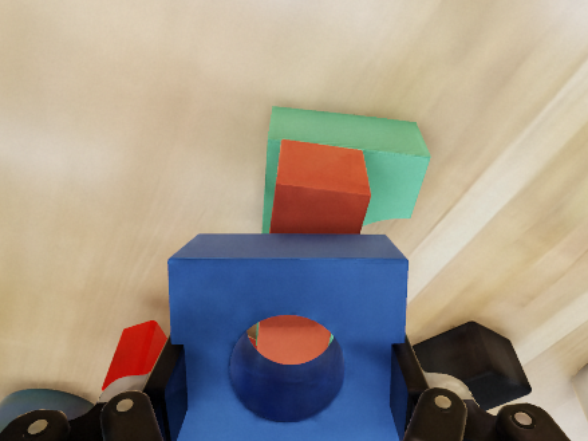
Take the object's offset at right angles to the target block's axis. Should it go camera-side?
No.

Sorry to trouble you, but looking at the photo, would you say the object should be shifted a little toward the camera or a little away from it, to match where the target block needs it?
away

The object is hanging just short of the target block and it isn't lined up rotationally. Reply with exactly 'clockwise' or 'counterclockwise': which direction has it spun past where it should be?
counterclockwise

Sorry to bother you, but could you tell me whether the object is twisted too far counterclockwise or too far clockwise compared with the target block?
Counterclockwise

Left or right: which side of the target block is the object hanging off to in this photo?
left

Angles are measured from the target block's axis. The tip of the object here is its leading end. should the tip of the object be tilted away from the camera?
no

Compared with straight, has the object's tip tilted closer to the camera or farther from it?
Farther from the camera.

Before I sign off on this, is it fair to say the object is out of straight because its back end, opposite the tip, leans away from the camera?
No
